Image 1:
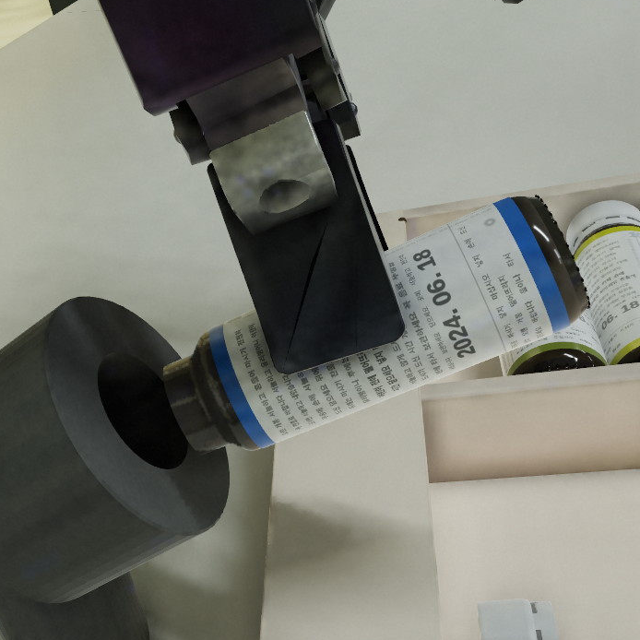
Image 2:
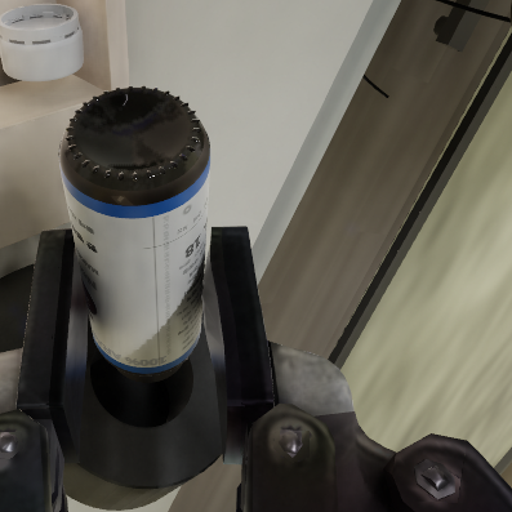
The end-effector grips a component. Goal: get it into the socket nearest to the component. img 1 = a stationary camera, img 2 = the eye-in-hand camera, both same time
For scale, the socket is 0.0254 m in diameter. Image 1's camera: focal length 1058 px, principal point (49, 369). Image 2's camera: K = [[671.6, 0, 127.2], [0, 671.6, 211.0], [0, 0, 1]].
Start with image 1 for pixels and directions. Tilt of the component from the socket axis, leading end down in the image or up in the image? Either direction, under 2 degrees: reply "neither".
up

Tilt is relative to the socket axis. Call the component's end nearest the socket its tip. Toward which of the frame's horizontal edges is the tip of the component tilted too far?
Toward the top edge

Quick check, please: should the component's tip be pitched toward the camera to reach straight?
No

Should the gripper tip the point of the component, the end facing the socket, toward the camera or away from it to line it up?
Away from it

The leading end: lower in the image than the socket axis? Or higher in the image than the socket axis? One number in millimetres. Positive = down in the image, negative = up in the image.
4.1
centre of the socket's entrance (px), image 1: (143, 409)
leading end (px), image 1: (185, 409)
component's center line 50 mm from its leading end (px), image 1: (444, 300)
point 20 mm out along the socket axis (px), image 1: (224, 359)
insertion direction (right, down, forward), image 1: [-0.68, 0.48, 0.55]
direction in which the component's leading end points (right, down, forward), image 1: [-0.86, 0.39, 0.34]
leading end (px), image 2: (147, 346)
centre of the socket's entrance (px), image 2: (142, 373)
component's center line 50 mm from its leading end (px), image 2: (138, 211)
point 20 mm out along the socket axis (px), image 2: (163, 345)
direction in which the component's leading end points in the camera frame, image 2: [0.06, 0.63, 0.77]
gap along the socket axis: 7.5 mm
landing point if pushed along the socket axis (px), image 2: (140, 356)
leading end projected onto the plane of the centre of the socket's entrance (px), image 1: (155, 427)
